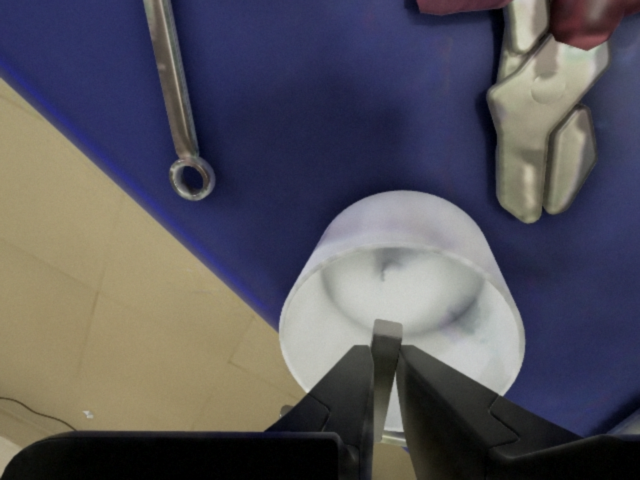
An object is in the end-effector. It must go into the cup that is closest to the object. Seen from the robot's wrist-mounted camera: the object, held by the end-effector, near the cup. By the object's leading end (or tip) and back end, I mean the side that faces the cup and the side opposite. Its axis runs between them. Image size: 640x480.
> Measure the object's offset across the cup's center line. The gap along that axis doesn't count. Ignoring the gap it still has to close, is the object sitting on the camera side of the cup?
No

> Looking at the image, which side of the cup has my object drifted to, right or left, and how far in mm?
Left, 3.5 mm

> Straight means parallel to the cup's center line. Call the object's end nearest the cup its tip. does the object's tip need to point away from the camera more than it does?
no

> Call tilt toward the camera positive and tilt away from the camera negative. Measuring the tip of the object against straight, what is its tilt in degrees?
-6°

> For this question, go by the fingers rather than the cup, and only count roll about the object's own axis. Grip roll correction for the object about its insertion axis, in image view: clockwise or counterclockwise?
counterclockwise

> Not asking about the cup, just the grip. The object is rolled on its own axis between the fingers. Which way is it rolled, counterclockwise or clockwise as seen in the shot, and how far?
Clockwise, 8°

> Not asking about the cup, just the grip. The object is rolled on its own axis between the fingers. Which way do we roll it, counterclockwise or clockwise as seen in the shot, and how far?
Counterclockwise, 8°
